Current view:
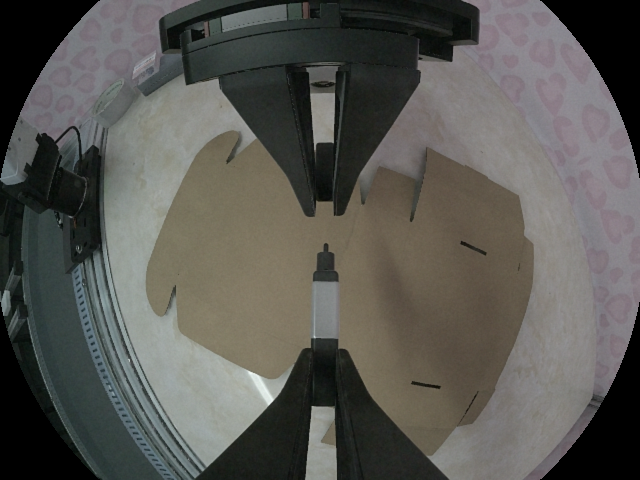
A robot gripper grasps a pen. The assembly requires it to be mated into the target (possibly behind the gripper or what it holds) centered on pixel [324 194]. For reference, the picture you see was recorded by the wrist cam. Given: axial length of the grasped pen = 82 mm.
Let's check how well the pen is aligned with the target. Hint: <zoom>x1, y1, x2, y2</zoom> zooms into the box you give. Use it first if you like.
<zoom>240, 120, 430, 310</zoom>
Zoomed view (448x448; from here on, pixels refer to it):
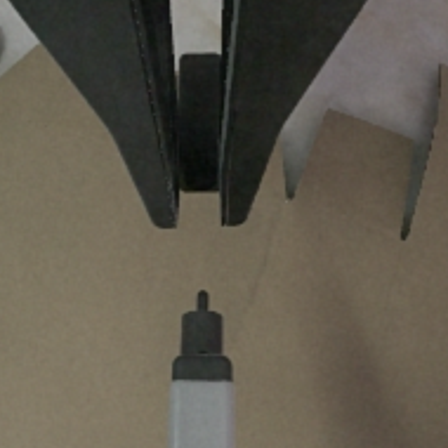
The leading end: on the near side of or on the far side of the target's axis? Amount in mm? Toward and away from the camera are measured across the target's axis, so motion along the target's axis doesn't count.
Far side, 7 mm
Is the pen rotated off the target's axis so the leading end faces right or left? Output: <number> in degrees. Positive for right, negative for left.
0
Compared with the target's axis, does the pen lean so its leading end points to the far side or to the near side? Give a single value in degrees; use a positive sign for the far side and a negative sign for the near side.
-1
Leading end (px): (203, 290)
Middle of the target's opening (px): (200, 176)
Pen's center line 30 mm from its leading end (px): (201, 421)
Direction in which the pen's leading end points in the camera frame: [0.02, -0.90, 0.44]
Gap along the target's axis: 28 mm
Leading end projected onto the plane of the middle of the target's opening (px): (203, 192)
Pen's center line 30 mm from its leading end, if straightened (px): (201, 420)
